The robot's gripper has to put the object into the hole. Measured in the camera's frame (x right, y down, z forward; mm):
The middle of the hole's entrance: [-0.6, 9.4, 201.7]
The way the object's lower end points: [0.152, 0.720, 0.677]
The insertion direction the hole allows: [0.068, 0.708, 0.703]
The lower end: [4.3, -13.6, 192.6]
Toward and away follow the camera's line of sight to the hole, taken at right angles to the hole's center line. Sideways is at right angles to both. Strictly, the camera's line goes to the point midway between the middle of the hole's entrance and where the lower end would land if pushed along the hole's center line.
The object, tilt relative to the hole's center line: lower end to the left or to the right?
Right
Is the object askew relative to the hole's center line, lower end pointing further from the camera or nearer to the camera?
Nearer
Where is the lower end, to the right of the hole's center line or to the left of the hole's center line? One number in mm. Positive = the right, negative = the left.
6.9
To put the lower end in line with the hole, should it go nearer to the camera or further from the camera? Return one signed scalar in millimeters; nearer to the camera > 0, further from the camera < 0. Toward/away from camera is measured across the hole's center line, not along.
9.4
